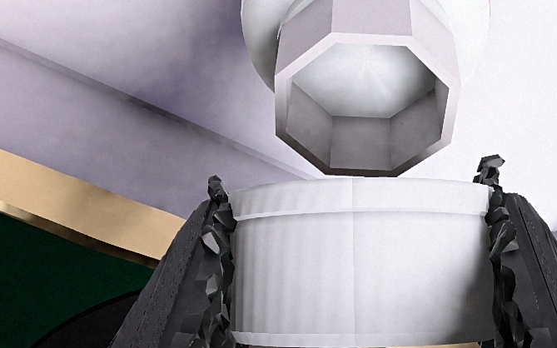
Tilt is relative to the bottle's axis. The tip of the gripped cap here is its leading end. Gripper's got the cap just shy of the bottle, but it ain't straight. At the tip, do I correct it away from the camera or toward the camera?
Away

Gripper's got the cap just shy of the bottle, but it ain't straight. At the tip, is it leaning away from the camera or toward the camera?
Toward

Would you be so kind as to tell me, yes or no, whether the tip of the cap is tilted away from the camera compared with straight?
No
